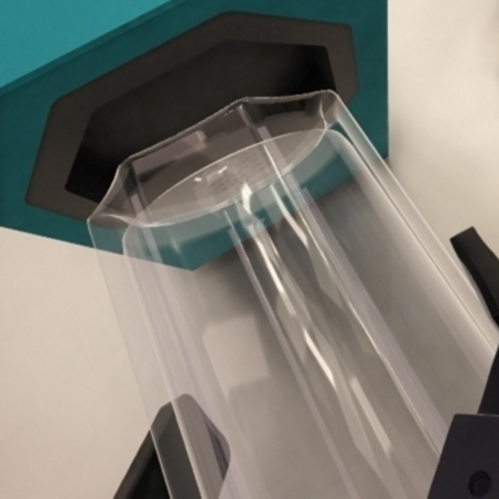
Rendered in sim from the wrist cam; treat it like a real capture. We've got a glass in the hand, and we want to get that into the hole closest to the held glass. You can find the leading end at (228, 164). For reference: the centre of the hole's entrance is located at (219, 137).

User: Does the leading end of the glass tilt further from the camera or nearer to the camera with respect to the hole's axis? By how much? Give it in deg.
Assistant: 5° nearer
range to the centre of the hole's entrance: 13.1 cm
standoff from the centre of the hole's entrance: 7.9 mm
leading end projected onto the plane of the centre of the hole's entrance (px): (216, 141)
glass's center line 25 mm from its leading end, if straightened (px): (270, 247)
